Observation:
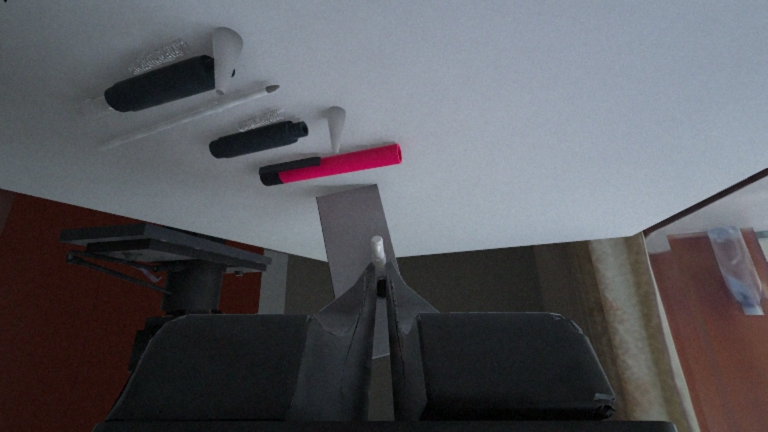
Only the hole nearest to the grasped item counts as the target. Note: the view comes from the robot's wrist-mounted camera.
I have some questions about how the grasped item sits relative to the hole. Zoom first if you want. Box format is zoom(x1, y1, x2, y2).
zoom(330, 230, 430, 330)
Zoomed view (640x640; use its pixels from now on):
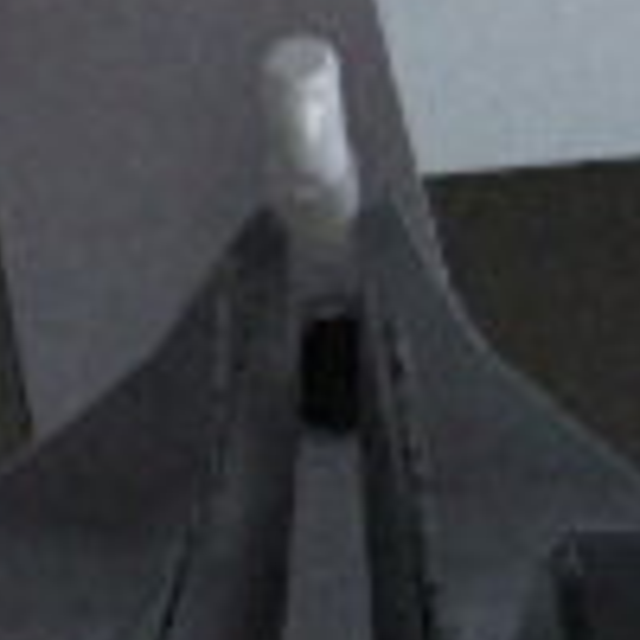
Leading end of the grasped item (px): (320, 240)
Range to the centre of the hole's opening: 17.7 cm
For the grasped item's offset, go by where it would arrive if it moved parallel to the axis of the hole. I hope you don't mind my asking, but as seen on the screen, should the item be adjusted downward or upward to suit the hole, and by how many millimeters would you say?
Downward, 8.0 mm
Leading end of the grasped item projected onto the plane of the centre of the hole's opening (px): (328, 279)
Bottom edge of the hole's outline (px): (338, 434)
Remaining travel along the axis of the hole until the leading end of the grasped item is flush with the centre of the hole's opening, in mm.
Hard to tell when looking along the axis: about 14 to 33 mm. A look from the side would settle it.
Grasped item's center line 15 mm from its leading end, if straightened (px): (315, 214)
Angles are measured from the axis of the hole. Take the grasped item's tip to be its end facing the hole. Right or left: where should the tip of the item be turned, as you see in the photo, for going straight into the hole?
left
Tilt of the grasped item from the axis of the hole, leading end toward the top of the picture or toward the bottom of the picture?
Down
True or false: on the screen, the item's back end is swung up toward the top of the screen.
True
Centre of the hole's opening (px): (338, 368)
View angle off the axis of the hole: 3 deg
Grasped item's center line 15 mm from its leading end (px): (306, 120)
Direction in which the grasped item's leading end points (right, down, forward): [0.06, 0.70, 0.71]
